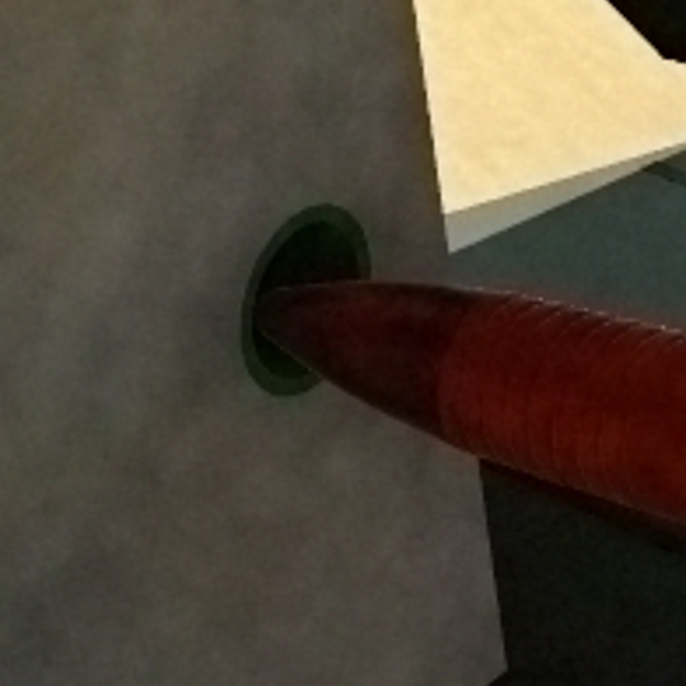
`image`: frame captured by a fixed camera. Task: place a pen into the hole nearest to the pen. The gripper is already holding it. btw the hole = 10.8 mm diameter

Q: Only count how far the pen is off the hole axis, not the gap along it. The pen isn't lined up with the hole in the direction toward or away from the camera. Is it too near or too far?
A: Too near

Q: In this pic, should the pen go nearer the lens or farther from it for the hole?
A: Farther

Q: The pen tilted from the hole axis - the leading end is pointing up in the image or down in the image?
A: down

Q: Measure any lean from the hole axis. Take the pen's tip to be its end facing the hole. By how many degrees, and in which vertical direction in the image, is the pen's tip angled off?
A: 3.0° down
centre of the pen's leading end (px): (266, 310)
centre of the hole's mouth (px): (305, 300)
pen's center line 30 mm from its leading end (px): (642, 415)
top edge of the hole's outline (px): (332, 223)
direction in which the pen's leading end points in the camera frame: [-0.79, -0.21, 0.58]
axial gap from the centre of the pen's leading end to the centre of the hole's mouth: 2.9 mm
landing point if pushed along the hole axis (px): (233, 299)
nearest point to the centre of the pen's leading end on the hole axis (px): (338, 311)
